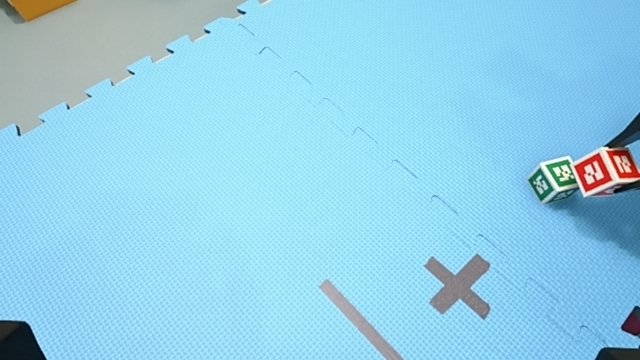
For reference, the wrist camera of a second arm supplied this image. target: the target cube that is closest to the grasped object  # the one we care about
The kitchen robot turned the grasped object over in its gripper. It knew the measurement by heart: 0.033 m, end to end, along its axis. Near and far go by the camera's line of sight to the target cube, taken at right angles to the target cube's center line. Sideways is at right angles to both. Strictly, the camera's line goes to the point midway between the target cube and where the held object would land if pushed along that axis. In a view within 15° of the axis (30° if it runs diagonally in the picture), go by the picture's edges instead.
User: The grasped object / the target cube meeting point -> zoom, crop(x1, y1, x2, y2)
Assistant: crop(510, 130, 640, 260)
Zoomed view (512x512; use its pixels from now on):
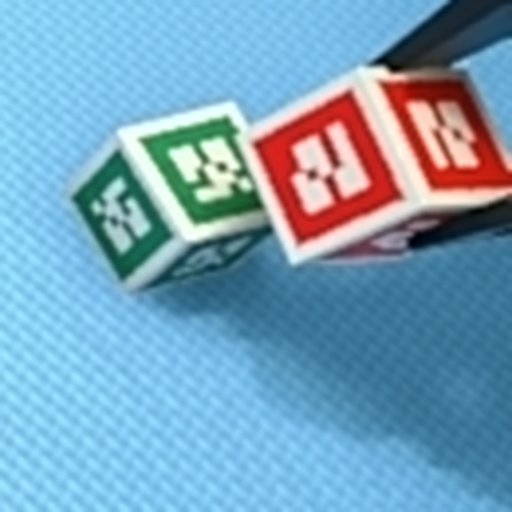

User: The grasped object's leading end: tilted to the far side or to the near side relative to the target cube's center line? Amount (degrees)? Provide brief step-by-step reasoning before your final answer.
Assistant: Leading end at [314, 197]
30 mm back along its center line: [435, 140]
If it were straight, that would be at [398, 130]
The difference has a component of 19.2 px to the far side
At about 3.59 px/mm, that's 19.2 / 3.59 = 5.3 mm
Its top leans asin(5.3 / 30) = 10° that way, so its leading end points to the near side
Answer: 10° to the near side

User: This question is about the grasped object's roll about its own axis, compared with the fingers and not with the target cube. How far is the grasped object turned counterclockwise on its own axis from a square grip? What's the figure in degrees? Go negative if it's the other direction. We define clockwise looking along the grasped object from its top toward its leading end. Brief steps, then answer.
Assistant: Across its leading end, its midline runs from [285, 134] to [344, 263]
Square in the fingers, that would run from [278, 135] to [351, 262]
So it's rolled about 8° clockwise
Answer: -8

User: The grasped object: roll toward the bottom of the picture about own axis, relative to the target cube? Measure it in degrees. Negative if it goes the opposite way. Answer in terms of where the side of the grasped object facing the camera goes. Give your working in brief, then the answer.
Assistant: Across its leading end, its midline runs from [285, 134] to [344, 263]
Matched to the target cube, that would run from [280, 135] to [349, 262]
So it's rolled about 6° toward the top of the picture
Answer: -6

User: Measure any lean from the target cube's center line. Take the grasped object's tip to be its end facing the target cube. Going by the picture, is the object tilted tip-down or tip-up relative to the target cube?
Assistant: tip-up

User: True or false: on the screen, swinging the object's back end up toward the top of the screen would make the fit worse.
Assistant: False

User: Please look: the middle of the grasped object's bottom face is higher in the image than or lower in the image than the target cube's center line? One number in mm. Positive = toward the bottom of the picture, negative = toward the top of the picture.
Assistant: 19.7

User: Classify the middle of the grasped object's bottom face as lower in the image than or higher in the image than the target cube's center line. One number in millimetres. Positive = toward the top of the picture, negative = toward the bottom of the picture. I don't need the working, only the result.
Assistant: -19.7

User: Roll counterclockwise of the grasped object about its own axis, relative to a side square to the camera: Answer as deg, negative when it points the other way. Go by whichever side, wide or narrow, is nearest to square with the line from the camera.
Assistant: -17

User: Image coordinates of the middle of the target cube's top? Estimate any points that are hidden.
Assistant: [211, 169]

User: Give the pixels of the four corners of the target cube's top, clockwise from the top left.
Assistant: [117, 129], [232, 101], [307, 210], [188, 241]

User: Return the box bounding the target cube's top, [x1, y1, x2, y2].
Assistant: [117, 101, 307, 241]

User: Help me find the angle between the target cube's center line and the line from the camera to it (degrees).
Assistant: 43

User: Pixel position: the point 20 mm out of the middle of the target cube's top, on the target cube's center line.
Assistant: [257, 127]

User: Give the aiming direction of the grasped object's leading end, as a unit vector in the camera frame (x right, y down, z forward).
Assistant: [-0.28, 0.41, 0.87]

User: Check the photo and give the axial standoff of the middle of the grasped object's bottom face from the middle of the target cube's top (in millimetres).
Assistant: 20.0

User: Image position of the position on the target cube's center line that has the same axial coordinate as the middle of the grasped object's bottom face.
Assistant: [257, 127]
